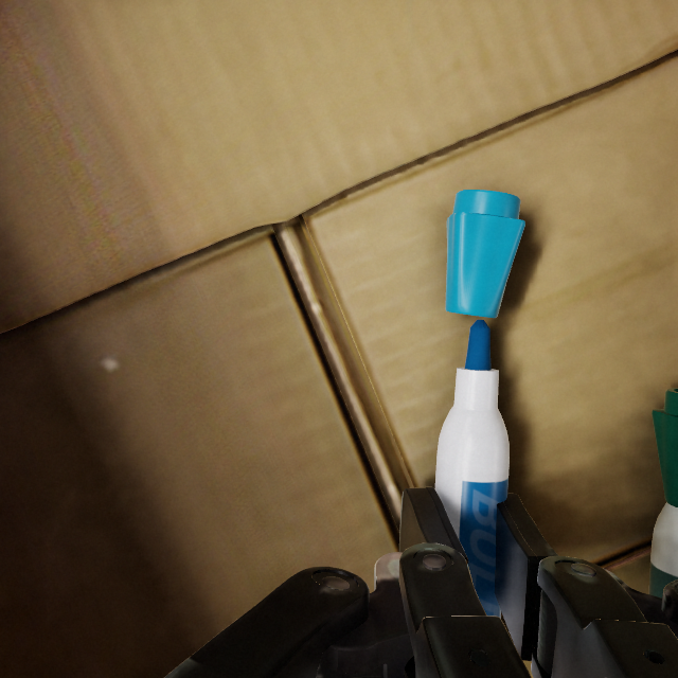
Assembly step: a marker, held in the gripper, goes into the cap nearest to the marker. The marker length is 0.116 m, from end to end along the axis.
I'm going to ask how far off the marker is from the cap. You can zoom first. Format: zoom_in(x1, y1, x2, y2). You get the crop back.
zoom_in(400, 250, 570, 420)
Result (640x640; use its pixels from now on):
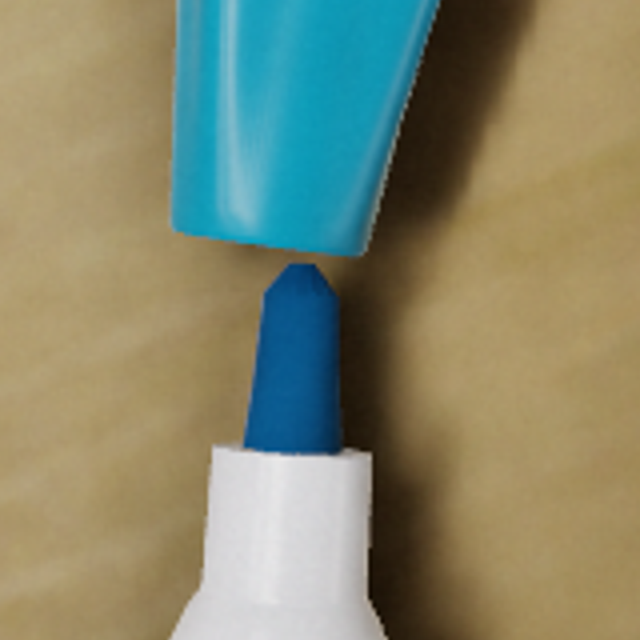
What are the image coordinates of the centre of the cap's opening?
[266, 244]
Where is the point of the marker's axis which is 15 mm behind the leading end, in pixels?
[289, 496]
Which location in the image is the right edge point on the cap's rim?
[355, 256]
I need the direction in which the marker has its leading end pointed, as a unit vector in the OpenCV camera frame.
[0.05, -1.00, -0.05]
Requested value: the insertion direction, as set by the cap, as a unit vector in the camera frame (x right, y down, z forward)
[0.13, -0.99, -0.08]
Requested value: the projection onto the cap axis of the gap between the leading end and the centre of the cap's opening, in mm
0.9
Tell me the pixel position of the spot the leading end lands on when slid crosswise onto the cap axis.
[264, 258]
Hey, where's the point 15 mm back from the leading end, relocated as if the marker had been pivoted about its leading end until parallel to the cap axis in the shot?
[268, 493]
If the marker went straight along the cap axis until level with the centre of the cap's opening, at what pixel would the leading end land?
[304, 249]
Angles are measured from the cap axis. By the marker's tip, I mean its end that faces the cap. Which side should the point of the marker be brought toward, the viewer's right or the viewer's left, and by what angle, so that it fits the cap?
The viewer's right, 5°
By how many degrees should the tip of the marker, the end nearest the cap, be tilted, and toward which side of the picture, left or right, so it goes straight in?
5° to the right
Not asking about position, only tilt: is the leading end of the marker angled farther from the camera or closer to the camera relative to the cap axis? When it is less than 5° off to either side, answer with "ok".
ok
